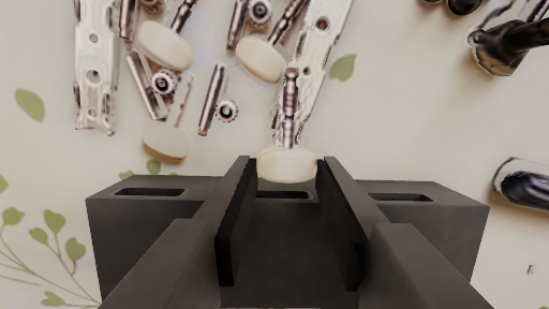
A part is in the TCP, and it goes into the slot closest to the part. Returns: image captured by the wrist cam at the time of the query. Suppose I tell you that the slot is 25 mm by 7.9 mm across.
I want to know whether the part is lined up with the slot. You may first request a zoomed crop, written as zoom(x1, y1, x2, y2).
zoom(190, 20, 390, 220)
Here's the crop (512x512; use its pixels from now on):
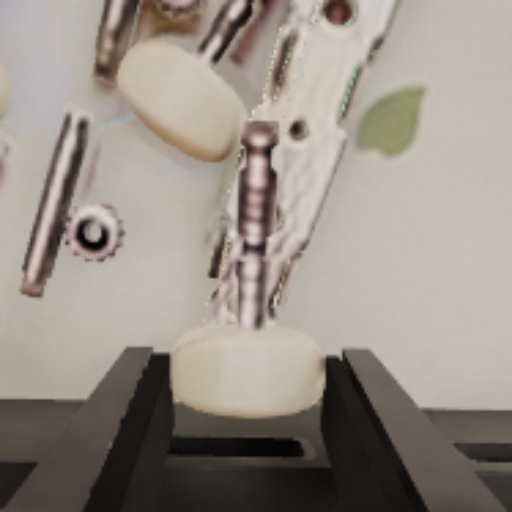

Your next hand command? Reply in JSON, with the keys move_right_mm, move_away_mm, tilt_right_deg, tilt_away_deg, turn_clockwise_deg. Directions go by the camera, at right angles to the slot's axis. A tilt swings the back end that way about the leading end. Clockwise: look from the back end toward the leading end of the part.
{"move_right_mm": -3.0, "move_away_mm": 0.4, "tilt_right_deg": 0, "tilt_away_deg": 7, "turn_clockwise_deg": -3}

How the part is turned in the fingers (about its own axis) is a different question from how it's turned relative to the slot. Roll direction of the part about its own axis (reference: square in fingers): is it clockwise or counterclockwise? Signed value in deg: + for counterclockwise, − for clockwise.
+1

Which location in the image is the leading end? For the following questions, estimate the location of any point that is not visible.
(245, 411)

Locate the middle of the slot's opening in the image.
(224, 446)

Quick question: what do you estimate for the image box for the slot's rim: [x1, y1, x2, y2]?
[143, 435, 307, 458]

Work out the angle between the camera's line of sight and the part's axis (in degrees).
64°

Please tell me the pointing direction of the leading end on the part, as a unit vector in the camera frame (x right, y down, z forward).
[-0.02, 0.95, 0.32]

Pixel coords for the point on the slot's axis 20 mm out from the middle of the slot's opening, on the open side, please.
(229, 321)

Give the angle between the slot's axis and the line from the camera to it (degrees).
67°

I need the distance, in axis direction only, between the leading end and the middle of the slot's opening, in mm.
6.1 mm

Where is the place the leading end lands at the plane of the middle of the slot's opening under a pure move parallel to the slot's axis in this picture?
(243, 448)

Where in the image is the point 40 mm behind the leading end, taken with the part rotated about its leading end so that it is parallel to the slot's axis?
(258, 138)
